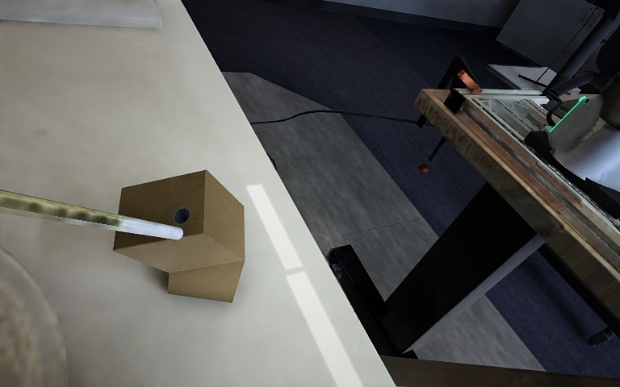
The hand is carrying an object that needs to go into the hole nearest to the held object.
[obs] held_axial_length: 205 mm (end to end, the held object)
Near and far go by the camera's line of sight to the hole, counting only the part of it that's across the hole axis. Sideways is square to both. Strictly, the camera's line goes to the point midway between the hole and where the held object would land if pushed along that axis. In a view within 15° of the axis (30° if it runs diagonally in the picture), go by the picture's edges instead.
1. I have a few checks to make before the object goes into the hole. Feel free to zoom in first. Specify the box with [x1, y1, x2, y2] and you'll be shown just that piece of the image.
[110, 190, 210, 290]
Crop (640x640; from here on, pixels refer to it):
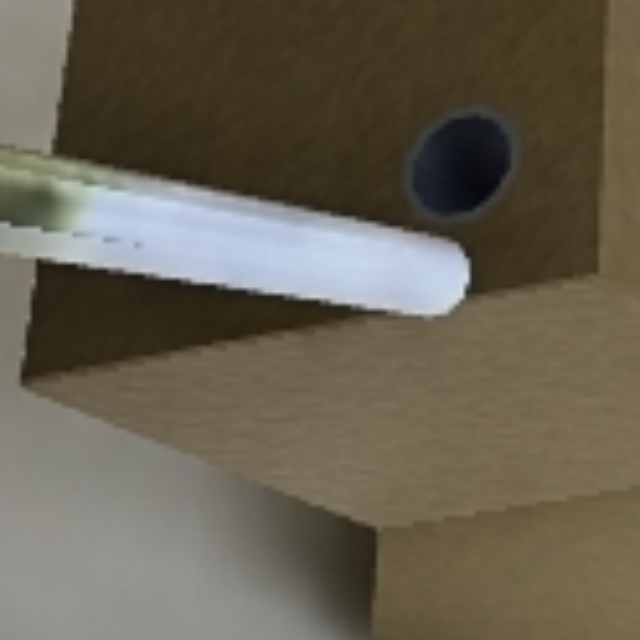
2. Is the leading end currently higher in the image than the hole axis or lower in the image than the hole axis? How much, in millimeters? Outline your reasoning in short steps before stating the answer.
Leading end at [435, 277], hole at [461, 164]
Gap along the axis ≈ 3.0 mm
Pushed straight in, it lands at [464, 293]
Its miss has a component of 108.2 px down in the image
Scale that way ≈ 17.87 px/mm
Offset = 108.2 / 17.87 = 6.1 mm
So: lower, 6.1 mm
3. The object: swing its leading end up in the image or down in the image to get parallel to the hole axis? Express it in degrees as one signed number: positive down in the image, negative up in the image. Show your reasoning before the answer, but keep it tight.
Leading end at [435, 277]
20 mm back along its center line: [183, 231]
If it were straight, that would be at [210, 146]
The difference has a component of 86.3 px down in the image
At about 21.67 px/mm, that's 86.3 / 21.67 = 4.0 mm
Its back end leans asin(4.0 / 20) = 12° that way, so its leading end points up in the image
So: 12
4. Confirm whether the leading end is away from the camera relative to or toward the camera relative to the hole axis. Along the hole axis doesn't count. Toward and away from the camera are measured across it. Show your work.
Leading end at [435, 277], hole at [461, 164]
Gap along the axis ≈ 3.0 mm
Pushed straight in, it lands at [464, 293]
Its miss has a component of 77.1 px toward the camera
Scale that way ≈ 13.99 px/mm
Offset = 77.1 / 13.99 = 5.5 mm
So: toward
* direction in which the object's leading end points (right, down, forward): [0.27, 0.21, 0.94]
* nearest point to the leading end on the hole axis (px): [433, 145]
